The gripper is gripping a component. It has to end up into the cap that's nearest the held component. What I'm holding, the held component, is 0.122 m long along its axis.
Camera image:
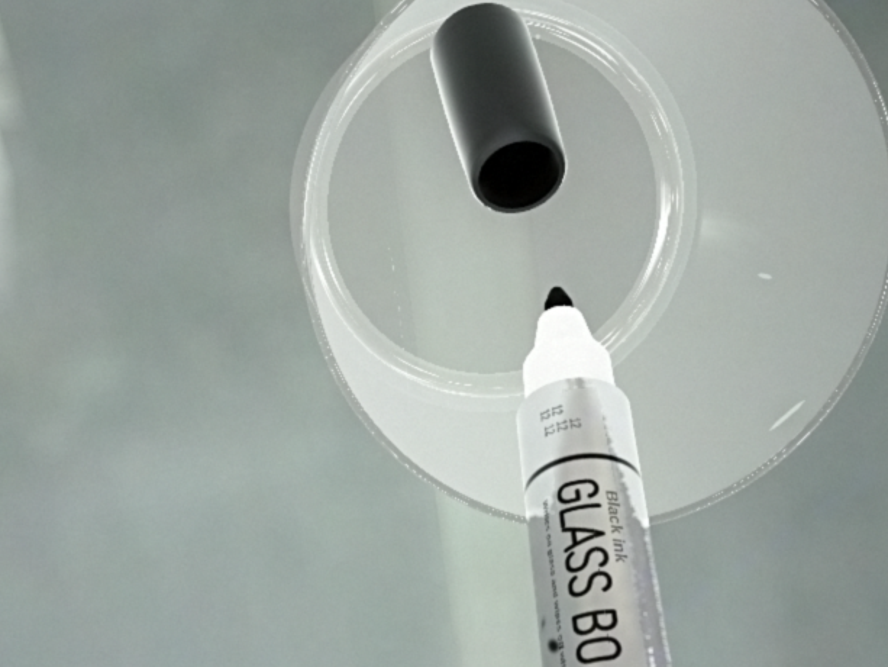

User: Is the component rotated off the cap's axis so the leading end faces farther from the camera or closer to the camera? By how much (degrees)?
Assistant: 2° closer

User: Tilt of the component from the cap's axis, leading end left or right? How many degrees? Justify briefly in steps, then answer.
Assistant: Leading end at x=556, y=289
50 mm back along its center line: x=593, y=569
If it were straight, that would be at x=636, y=551
The difference has a component of 46.4 px left
At about 7.93 px/mm, that's 46.4 / 7.93 = 5.9 mm
Its back end leans asin(5.9 / 50) = 7° that way, so its leading end points right
Final answer: 7° right

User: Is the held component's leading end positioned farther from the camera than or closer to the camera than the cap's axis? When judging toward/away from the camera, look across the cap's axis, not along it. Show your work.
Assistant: Leading end at x=556, y=289, cap at x=518, y=175
Gap along the axis ≈ 31.5 mm
Pushed straight in, it lands at x=516, y=159
Its miss has a component of 16.0 px closer to the camera
Scale that way ≈ 4.87 px/mm
Offset = 16.0 / 4.87 = 3.3 mm
Final answer: closer

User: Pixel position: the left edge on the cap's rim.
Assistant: x=479, y=189

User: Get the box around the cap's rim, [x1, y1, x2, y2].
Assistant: [478, 141, 559, 208]

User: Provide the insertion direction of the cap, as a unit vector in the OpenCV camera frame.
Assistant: [-0.11, -0.77, 0.63]

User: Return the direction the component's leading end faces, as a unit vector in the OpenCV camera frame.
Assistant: [-0.01, -0.81, 0.58]
